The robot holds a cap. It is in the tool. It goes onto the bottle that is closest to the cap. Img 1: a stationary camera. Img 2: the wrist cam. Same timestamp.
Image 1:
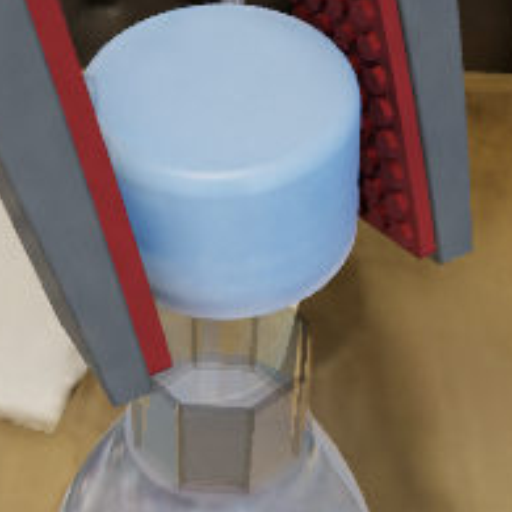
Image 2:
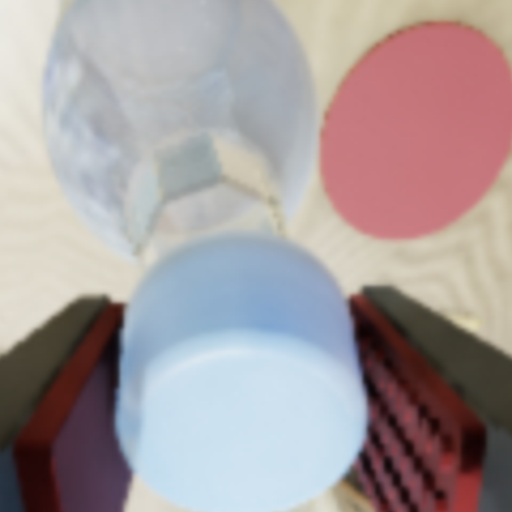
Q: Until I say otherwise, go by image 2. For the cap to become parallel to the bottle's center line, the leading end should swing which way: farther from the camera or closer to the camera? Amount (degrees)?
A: farther, 3 degrees
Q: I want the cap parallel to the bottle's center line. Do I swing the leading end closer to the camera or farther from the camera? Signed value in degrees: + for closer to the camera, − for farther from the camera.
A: -3
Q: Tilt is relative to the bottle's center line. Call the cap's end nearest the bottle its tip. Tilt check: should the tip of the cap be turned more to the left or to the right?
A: left
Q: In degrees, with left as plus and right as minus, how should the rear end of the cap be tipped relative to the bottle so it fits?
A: -7°
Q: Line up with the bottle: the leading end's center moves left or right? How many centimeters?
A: 0.0 cm
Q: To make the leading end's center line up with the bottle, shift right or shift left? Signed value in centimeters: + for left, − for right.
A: 0.0
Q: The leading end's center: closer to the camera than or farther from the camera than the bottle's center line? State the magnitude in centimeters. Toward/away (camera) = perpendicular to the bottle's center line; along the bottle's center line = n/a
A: 0.0 cm
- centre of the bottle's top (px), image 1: (221, 343)
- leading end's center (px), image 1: (226, 220)
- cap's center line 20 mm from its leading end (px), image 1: (216, 97)
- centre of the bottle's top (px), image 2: (215, 258)
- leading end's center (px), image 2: (237, 332)
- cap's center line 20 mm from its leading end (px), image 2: (242, 429)
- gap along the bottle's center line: 2.3 cm
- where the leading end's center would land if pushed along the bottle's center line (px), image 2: (218, 258)
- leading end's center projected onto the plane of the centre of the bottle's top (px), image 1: (223, 343)
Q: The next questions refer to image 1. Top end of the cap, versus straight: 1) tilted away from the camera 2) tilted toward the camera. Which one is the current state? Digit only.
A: 2
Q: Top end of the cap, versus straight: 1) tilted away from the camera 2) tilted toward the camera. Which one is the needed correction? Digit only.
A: 1
